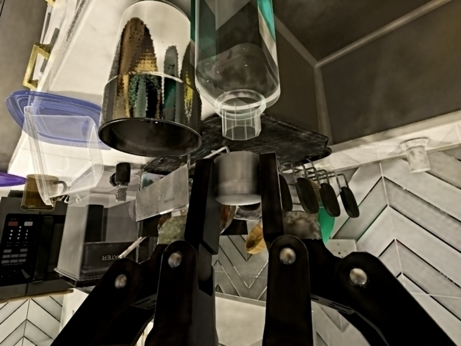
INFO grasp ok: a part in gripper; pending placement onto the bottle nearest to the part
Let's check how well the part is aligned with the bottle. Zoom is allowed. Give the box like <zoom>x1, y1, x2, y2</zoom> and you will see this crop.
<zoom>190, 90, 300, 200</zoom>
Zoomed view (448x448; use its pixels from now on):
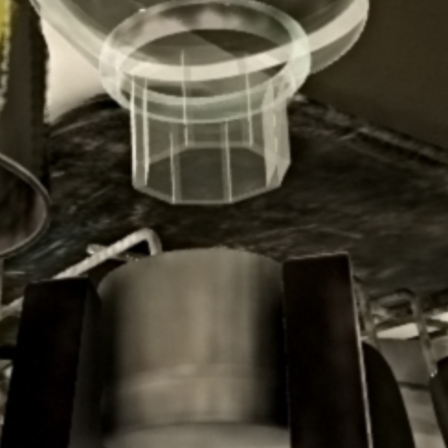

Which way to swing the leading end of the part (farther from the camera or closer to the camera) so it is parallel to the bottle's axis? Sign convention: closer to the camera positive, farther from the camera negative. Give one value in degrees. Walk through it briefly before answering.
Leading end at (197, 289)
10 mm back along its center line: (200, 371)
If it were straight, that would be at (200, 373)
The difference has a component of 1.7 px closer to the camera
At about 1.94 px/mm, that's 1.7 / 1.94 = 0.9 mm
Its rear end leans asin(0.9 / 10) = 5° that way, so its leading end points farther from the camera
So: 5

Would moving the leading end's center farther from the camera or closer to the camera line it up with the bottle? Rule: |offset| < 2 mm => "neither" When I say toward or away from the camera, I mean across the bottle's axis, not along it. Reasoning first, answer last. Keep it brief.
Leading end at (197, 289), bottle at (209, 176)
Gap along the axis ≈ 11.3 mm
Pushed straight on, it lands at (193, 198)
Its miss has a component of 21.4 px farther from the camera
Scale that way ≈ 3.47 px/mm
Offset = 21.4 / 3.47 = 6.2 mm
So: closer

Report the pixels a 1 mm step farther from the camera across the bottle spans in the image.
3.7

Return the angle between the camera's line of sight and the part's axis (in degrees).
68

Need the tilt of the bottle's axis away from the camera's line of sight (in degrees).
66
